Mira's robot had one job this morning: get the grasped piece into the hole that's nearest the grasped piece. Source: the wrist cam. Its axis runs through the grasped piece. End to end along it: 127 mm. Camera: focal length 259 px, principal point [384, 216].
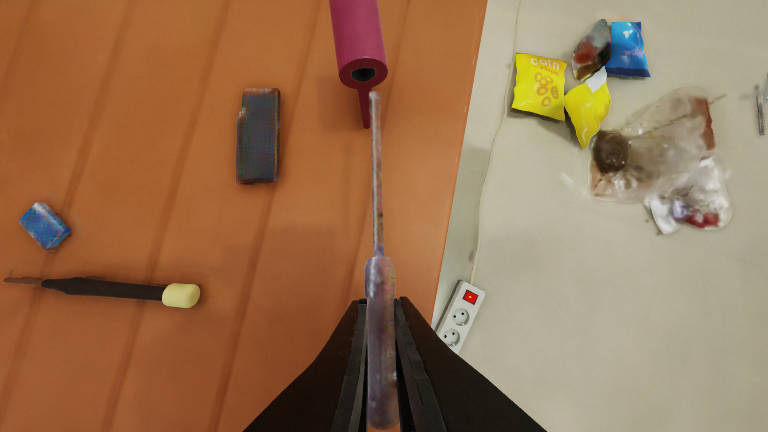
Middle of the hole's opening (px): [363, 75]
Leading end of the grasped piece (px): [374, 92]
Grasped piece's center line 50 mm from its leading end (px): [377, 199]
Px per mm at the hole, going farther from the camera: 1.4
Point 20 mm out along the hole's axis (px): [369, 118]
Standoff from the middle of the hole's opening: 6.8 mm
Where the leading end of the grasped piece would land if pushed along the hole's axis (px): [372, 78]
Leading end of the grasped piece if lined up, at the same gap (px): [365, 89]
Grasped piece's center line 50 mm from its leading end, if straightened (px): [390, 202]

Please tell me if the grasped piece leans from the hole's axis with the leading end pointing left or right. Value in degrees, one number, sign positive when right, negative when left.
5.8

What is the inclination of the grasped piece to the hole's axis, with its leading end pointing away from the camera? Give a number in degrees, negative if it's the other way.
9.4

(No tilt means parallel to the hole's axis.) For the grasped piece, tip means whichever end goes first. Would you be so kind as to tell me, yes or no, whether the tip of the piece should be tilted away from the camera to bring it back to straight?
No

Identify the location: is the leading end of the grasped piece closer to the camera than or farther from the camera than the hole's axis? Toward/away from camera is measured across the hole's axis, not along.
Farther
